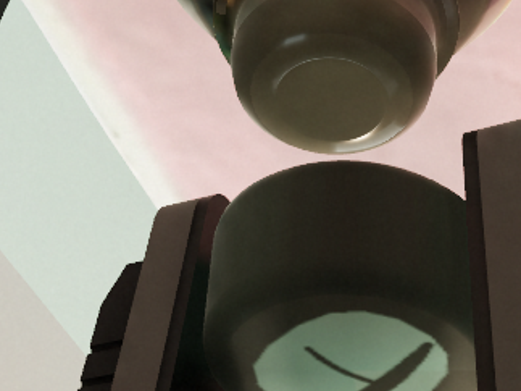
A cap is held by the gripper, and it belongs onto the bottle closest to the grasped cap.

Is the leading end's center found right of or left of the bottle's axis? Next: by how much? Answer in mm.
4 mm right
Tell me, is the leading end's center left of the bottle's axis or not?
no
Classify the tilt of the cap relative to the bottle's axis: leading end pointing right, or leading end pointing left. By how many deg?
1° left
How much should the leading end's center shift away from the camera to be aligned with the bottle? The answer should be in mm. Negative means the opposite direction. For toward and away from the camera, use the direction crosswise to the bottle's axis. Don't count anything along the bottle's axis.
0
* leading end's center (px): (354, 243)
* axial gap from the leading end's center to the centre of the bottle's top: 22 mm
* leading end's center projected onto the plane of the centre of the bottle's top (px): (363, 100)
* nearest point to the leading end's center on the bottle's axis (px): (316, 243)
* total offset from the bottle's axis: 4 mm
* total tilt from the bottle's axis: 2°
